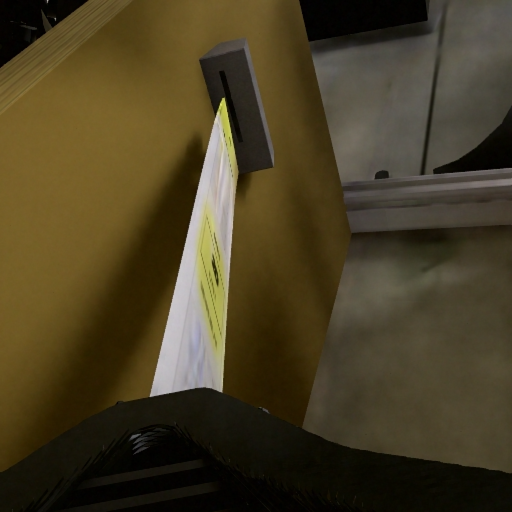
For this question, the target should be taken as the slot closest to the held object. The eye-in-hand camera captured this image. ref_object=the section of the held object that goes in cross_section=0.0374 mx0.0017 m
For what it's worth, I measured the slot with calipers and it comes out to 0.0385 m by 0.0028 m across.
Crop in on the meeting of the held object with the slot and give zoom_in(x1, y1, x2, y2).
zoom_in(100, 0, 390, 290)
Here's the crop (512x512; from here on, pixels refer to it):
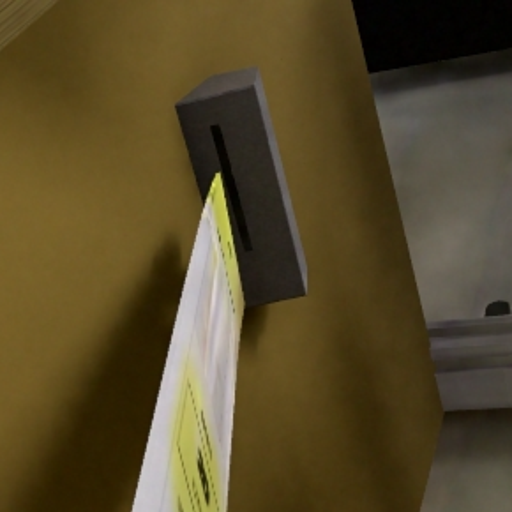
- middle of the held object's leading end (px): [230, 240]
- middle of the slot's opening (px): [232, 190]
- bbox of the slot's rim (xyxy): [209, 123, 253, 252]
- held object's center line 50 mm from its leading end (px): [224, 294]
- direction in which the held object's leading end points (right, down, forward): [-0.01, -0.43, 0.90]
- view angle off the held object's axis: 14.4°
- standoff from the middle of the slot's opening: 2.1 cm
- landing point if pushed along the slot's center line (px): [235, 214]
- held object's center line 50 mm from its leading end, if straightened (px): [218, 316]
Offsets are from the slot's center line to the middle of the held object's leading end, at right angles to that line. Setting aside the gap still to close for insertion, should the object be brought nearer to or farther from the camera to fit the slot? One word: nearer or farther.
nearer
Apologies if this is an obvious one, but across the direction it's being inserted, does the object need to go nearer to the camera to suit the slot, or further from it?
nearer
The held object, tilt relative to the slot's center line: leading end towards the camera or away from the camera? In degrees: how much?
away, 6.7°
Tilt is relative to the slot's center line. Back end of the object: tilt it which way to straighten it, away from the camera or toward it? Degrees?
Away from the camera, 6.7°
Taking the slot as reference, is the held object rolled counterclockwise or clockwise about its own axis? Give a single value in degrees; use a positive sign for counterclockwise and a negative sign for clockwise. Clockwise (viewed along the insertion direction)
-4.1
